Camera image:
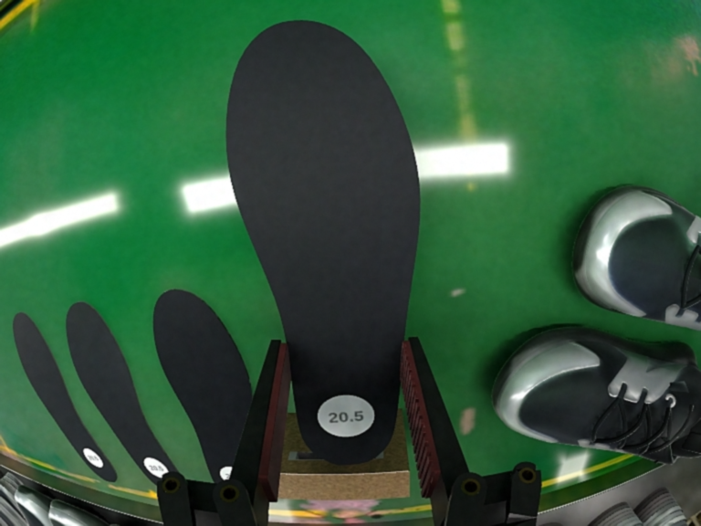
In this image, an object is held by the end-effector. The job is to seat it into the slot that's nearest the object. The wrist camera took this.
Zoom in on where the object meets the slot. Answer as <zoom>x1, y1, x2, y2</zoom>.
<zoom>130, 106, 550, 526</zoom>
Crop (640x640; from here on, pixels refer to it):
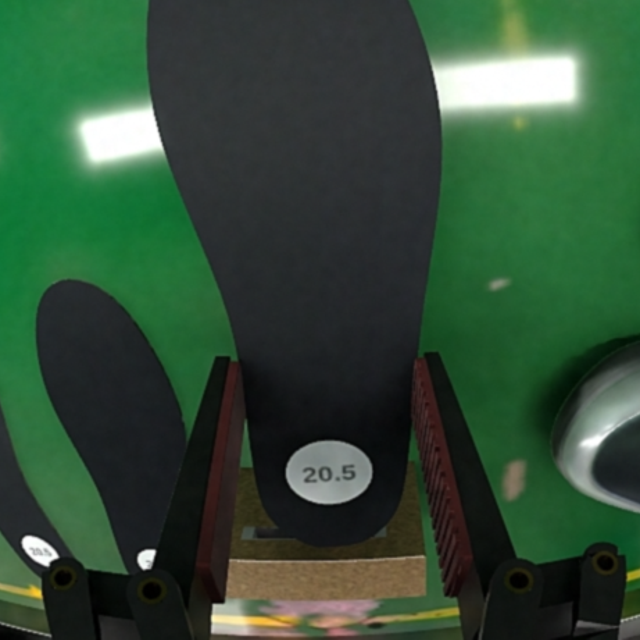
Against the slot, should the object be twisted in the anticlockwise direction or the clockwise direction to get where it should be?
clockwise
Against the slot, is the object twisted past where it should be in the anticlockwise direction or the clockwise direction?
anticlockwise
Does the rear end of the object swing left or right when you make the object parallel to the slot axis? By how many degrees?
1° right
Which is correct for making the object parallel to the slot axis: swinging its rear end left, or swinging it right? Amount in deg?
1° right
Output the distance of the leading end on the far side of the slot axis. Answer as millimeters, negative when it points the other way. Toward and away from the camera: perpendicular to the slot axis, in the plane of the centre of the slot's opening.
-19
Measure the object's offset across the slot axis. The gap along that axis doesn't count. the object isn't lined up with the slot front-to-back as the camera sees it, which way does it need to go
back, away from the camera
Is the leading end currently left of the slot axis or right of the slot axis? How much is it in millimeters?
9 mm right
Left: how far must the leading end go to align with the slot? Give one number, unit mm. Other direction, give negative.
9
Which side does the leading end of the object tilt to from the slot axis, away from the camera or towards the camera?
away
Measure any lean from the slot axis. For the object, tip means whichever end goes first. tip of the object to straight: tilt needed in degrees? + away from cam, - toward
-2°
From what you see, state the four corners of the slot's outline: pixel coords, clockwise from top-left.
(254, 527), (374, 525), (374, 536), (252, 538)
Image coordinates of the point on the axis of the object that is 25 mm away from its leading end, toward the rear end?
(331, 499)
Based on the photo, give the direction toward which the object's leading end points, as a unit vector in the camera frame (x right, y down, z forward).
[0.10, 0.95, 0.30]
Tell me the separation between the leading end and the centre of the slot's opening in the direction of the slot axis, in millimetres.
12
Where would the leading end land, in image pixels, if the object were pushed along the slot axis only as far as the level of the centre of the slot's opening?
(340, 561)
